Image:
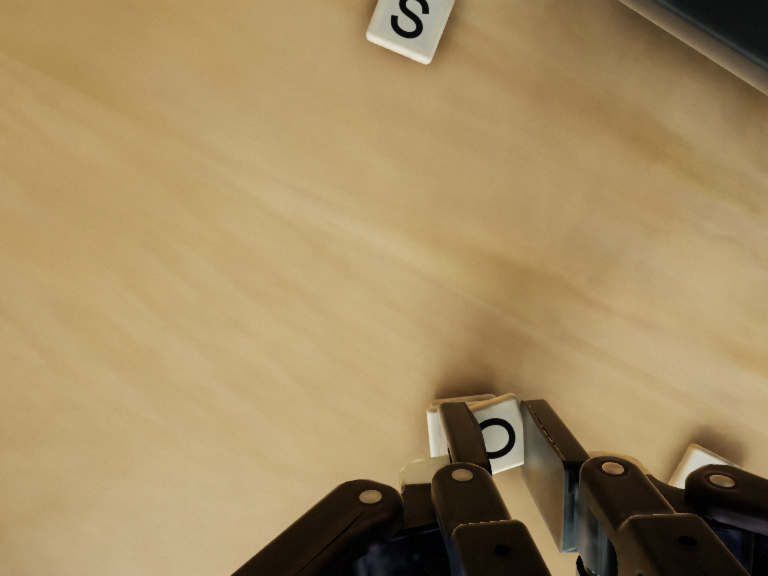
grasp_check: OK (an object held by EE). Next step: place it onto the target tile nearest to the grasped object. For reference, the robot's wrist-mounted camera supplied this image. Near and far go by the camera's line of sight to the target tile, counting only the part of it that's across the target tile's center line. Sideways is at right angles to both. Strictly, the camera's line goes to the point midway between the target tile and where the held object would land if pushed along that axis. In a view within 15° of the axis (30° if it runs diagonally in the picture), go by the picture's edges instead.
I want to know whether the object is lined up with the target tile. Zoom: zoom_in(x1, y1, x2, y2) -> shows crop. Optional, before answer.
zoom_in(400, 330, 620, 550)
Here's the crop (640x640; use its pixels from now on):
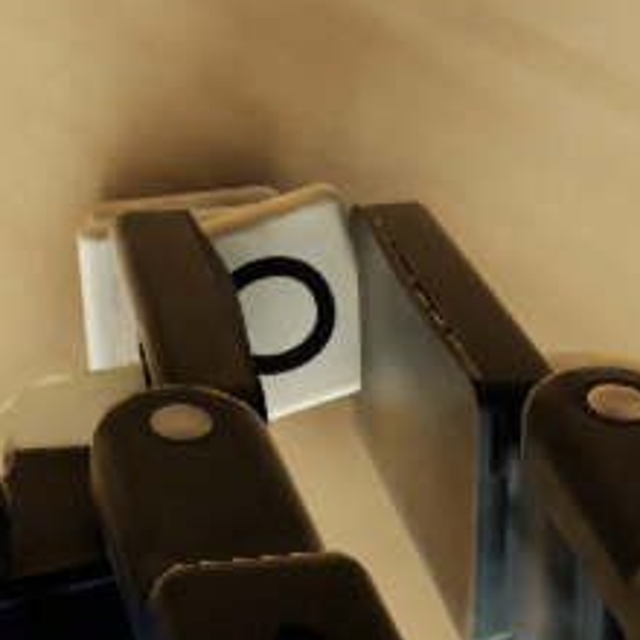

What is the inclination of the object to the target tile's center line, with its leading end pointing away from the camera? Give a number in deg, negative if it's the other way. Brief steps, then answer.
Leading end at [263, 302]
10 mm back along its center line: [286, 336]
If it were straight, that would be at [287, 339]
The difference has a component of 2.8 px closer to the camera
At about 11.06 px/mm, that's 2.8 / 11.06 = 0.3 mm
Its rear end leans asin(0.3 / 10) = 2° that way, so its leading end points farther from the camera
=> 2

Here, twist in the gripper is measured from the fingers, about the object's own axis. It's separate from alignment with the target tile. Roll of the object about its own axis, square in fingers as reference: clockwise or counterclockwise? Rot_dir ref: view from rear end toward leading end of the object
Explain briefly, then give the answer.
Across its leading end, its midline runs from [167, 334] to [359, 270]
Square in the fingers, that would run from [162, 307] to [364, 298]
So it's rolled about 16° counterclockwise
=> counterclockwise

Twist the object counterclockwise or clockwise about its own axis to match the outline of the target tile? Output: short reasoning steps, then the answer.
Across its leading end, its midline runs from [167, 334] to [359, 270]
Matched to the target tile, that would run from [163, 313] to [363, 291]
So it's rolled about 13° counterclockwise
=> clockwise

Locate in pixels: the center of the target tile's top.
[188, 319]

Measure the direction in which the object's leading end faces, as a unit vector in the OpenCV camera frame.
[-0.03, -0.06, 1.00]

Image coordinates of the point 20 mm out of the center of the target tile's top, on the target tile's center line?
[229, 399]

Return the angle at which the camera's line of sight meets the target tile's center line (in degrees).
21 deg

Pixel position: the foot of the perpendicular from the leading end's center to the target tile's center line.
[191, 326]

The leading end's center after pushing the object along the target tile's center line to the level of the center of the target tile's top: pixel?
[259, 295]

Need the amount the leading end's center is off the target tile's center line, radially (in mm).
7.0 mm
